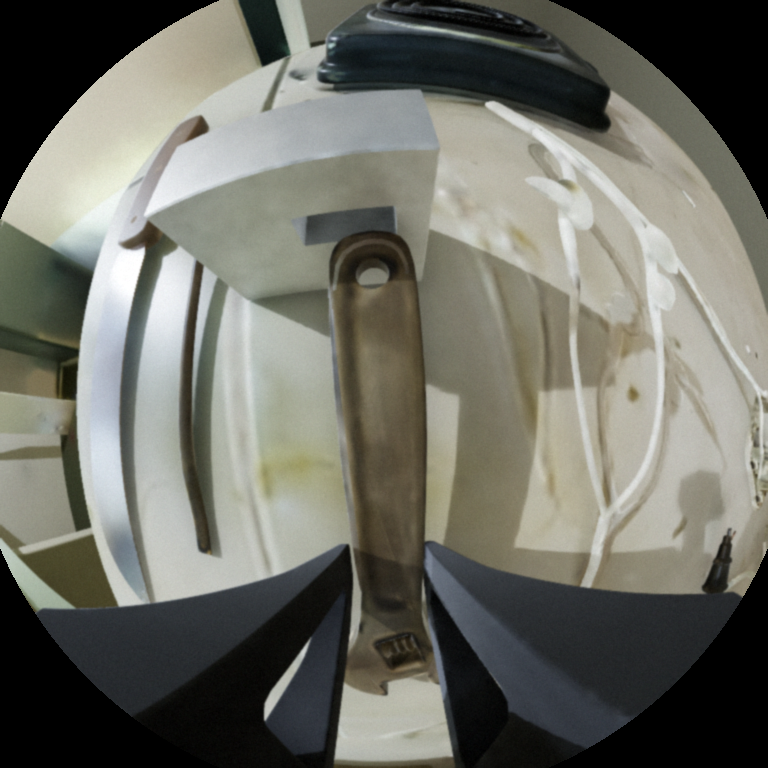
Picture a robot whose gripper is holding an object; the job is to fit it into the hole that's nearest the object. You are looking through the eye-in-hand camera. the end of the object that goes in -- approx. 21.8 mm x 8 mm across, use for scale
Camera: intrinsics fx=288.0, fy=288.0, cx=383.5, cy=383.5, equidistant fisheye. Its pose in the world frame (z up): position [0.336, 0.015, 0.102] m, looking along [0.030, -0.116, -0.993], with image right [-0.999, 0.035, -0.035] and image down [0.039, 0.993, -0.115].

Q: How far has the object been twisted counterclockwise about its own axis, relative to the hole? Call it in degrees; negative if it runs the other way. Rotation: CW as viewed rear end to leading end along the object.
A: -1
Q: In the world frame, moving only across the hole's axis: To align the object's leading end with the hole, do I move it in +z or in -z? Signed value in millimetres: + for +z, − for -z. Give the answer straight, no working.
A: 3
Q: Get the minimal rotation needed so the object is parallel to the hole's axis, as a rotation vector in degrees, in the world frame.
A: [8, 0, 0]
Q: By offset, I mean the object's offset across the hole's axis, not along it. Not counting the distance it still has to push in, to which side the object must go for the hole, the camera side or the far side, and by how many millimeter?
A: To the camera side, 2 mm.
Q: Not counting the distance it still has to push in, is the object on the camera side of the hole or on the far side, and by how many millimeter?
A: On the far side, 2 mm.
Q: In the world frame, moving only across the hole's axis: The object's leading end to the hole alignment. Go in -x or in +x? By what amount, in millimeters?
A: +x, 6 mm
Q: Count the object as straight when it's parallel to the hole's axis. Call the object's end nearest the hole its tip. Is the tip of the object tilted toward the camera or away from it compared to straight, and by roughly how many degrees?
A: Toward the camera, 8°
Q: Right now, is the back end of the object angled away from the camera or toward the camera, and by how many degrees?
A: Away from the camera, 8 degrees
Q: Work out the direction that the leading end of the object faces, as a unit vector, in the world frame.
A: [0.01, -0.99, 0.13]
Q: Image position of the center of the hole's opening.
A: [345, 226]
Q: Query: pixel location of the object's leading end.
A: [370, 236]
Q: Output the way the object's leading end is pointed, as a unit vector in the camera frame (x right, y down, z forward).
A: [-0.05, -1.00, -0.02]
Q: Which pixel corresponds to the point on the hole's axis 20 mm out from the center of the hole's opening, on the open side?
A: [345, 290]
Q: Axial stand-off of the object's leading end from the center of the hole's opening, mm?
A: 2 mm
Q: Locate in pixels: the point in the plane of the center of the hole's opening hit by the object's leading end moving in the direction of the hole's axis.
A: [370, 230]
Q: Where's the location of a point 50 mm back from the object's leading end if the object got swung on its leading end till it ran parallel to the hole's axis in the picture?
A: [379, 424]
